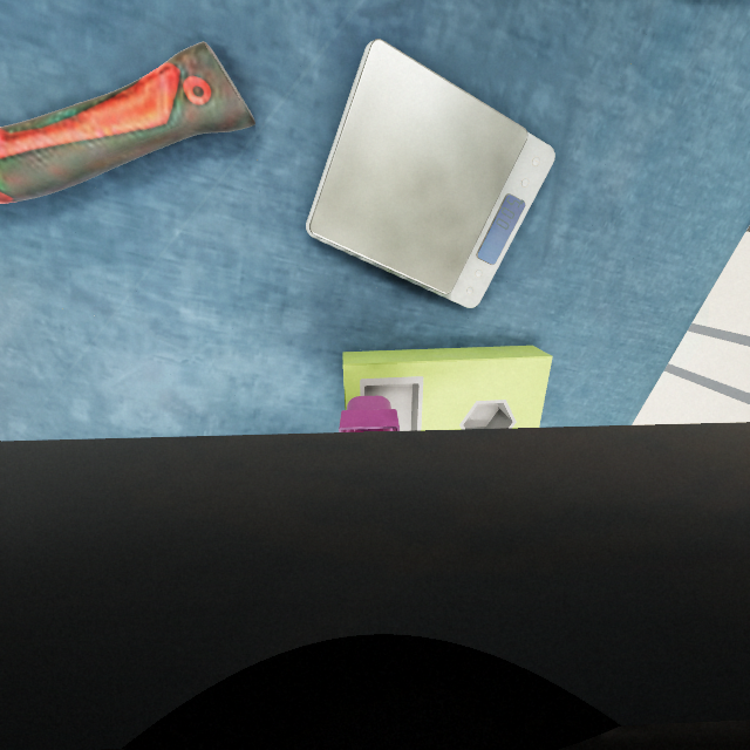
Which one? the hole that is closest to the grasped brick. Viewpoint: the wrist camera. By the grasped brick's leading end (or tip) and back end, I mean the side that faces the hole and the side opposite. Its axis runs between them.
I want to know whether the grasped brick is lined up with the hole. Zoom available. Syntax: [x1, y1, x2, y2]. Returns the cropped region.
[300, 340, 460, 500]
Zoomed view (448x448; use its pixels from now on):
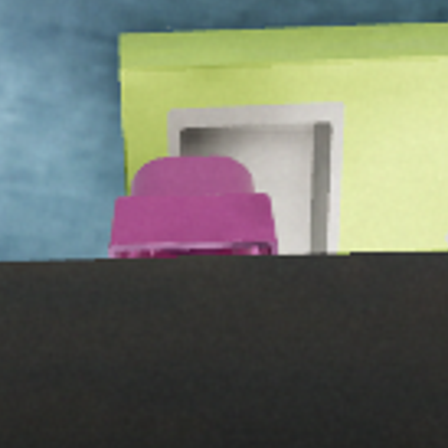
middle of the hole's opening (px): (255, 248)
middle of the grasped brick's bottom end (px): (194, 268)
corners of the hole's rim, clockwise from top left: (179, 128), (332, 121), (323, 355), (184, 363)
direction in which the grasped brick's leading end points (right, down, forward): [-0.03, -0.40, 0.91]
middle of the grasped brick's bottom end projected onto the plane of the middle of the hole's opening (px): (189, 230)
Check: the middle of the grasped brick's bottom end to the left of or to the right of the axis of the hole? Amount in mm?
15 mm left
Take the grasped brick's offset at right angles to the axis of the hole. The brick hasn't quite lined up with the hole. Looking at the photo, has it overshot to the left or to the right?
It has overshot to the left.
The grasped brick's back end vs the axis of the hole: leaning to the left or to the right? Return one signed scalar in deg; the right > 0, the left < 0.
-4.1
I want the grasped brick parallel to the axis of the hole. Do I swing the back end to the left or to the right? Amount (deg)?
4.1° right
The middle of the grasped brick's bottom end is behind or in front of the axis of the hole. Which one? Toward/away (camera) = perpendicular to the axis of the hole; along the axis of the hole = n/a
in front
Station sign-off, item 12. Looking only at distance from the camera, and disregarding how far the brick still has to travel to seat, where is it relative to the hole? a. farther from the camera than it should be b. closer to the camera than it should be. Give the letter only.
b
